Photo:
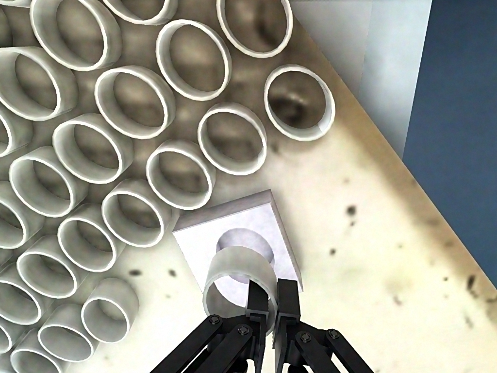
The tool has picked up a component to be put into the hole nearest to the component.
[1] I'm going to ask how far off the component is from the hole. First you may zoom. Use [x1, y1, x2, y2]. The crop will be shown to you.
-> [130, 173, 330, 373]
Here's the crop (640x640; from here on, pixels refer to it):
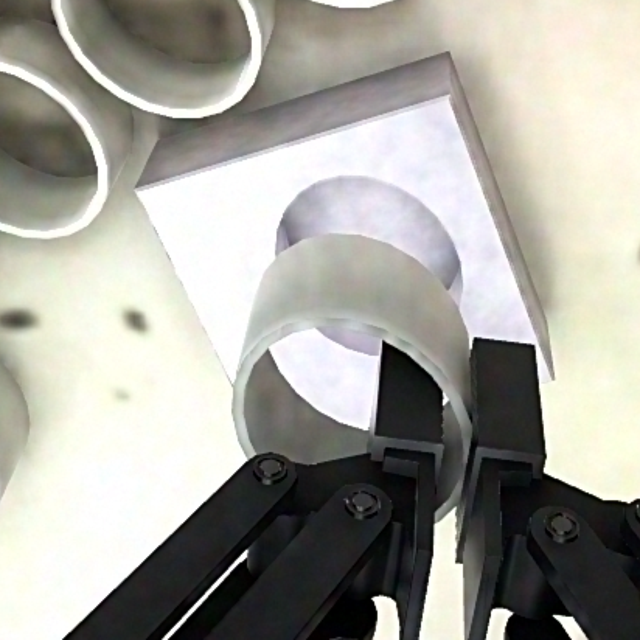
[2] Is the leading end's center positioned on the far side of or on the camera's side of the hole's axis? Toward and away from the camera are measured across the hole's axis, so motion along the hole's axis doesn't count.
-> Camera's side
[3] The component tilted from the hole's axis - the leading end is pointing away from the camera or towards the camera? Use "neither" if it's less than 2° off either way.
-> neither
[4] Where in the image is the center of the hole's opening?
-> (369, 269)
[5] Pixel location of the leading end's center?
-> (362, 339)
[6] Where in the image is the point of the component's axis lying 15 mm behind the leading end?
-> (355, 417)
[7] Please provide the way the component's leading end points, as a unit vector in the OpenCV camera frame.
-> [0.04, -0.39, 0.92]
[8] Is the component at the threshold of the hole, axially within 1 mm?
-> No
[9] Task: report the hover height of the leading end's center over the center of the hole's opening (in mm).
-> 32.0 mm
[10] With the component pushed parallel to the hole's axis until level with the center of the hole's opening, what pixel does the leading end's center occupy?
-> (374, 213)
